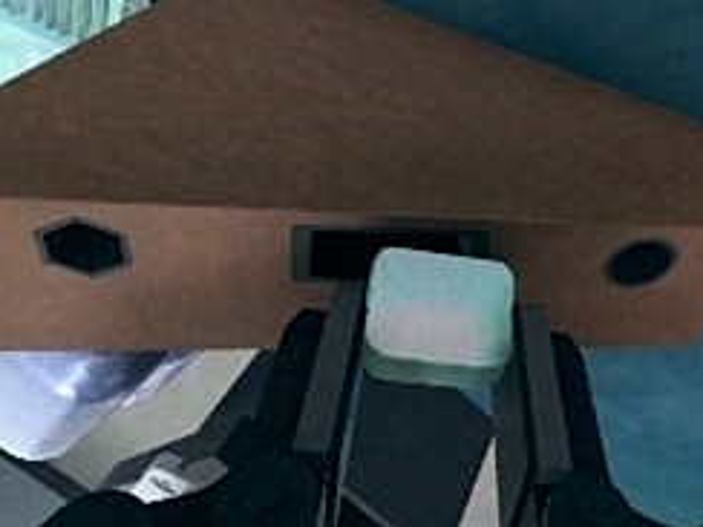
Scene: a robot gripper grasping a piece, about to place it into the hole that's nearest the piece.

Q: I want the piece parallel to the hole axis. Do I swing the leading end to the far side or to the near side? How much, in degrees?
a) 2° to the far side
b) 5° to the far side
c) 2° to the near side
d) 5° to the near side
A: b
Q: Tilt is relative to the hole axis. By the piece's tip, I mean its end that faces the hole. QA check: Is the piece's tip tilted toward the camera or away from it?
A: The tip is tilted 5° toward the camera.
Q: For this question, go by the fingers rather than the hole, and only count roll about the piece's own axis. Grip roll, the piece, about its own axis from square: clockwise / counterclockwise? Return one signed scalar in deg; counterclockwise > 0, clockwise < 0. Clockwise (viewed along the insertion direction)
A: -2
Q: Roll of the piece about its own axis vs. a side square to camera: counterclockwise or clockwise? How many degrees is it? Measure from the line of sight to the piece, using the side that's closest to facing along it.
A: clockwise, 6°
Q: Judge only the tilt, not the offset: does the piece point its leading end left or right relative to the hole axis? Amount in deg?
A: right, 8°
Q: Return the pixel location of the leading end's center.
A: [442, 268]
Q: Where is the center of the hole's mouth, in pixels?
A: [391, 256]
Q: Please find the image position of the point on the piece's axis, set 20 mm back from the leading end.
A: [434, 363]
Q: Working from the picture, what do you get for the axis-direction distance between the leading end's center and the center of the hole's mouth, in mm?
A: 3.5 mm
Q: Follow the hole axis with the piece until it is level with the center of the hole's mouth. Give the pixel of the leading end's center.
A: [440, 254]
